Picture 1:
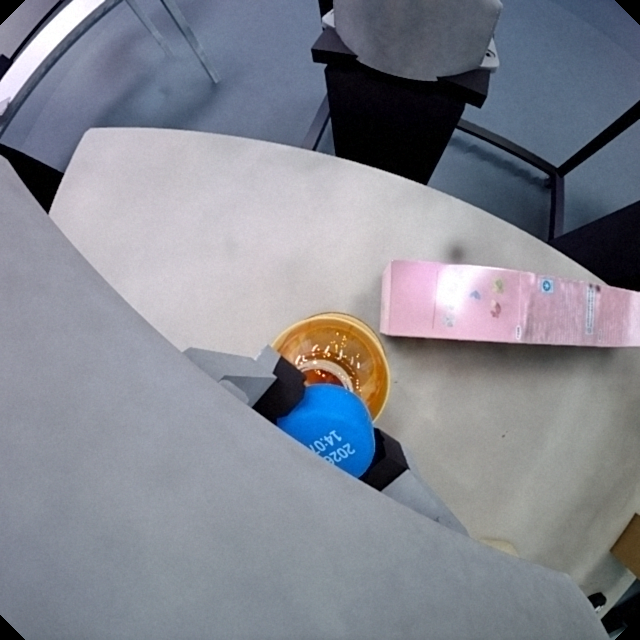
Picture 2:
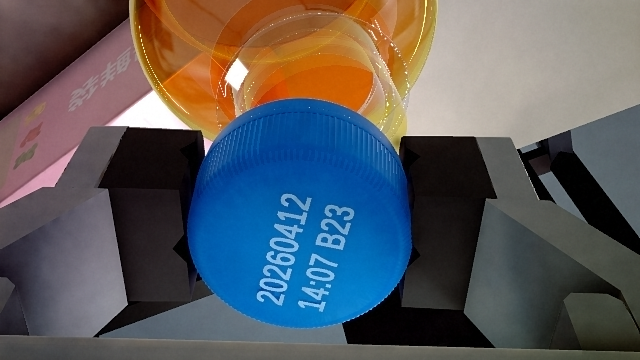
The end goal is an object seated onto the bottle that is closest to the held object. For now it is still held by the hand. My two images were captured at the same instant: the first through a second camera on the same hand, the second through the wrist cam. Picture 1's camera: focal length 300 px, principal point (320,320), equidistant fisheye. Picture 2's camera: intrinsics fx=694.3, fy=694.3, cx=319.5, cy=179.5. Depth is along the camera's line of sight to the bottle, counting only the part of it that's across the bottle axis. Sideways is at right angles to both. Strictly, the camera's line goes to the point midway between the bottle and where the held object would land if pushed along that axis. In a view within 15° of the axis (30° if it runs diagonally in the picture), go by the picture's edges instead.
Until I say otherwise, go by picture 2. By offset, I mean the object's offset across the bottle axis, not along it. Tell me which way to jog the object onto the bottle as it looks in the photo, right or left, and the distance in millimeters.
Right, 5.2 millimeters
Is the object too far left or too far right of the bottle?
left
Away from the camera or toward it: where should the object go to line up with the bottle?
Away from it
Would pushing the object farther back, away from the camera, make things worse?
No
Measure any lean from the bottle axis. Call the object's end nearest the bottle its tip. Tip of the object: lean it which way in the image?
Left
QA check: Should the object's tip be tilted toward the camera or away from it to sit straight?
The tip should be tilted 12° toward the camera.
